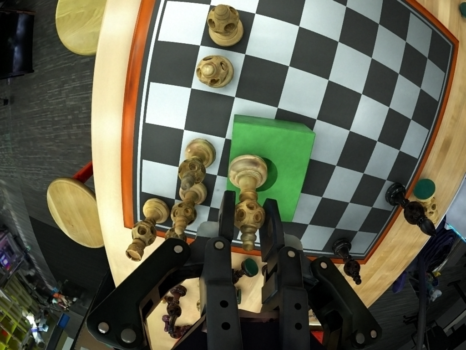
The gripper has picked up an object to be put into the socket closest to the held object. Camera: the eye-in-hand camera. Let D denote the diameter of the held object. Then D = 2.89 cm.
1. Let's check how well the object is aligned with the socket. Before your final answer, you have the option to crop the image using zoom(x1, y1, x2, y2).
zoom(150, 70, 360, 280)
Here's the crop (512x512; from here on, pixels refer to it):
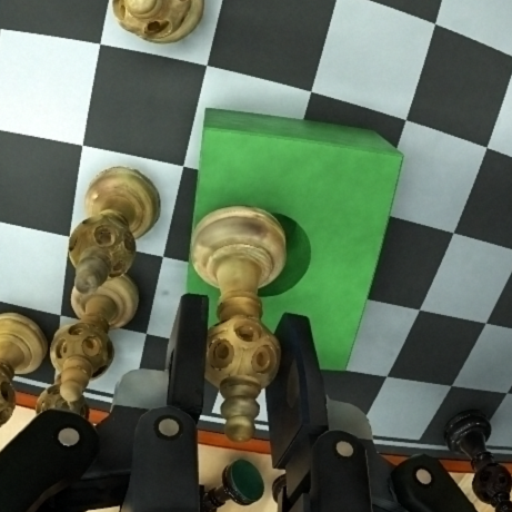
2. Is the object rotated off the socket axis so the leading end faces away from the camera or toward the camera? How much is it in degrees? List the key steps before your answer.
Leading end at [238, 238]
50 mm back along its center line: [242, 378]
If it were straight, that would be at [248, 329]
The difference has a component of 54.7 px away from the camera
At about 3.36 px/mm, that's 54.7 / 3.36 = 16.3 mm
Its rear end leans asin(16.3 / 50) = 19° that way, so its leading end points toward the camera
=> 19° toward
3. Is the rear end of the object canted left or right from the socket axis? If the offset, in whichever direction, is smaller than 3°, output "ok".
Left
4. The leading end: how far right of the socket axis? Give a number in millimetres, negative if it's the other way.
-7.2
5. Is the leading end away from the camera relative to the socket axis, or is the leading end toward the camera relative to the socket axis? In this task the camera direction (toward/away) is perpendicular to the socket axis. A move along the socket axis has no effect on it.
Toward
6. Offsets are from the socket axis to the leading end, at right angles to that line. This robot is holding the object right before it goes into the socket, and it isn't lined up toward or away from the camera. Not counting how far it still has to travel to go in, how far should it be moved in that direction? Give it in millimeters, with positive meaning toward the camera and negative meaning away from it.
-11.9 mm
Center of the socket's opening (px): [264, 256]
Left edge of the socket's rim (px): [217, 263]
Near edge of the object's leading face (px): [231, 203]
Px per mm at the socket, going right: 3.0
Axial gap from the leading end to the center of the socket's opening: 8.8 mm
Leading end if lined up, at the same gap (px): [266, 268]
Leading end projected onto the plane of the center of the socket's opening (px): [237, 227]
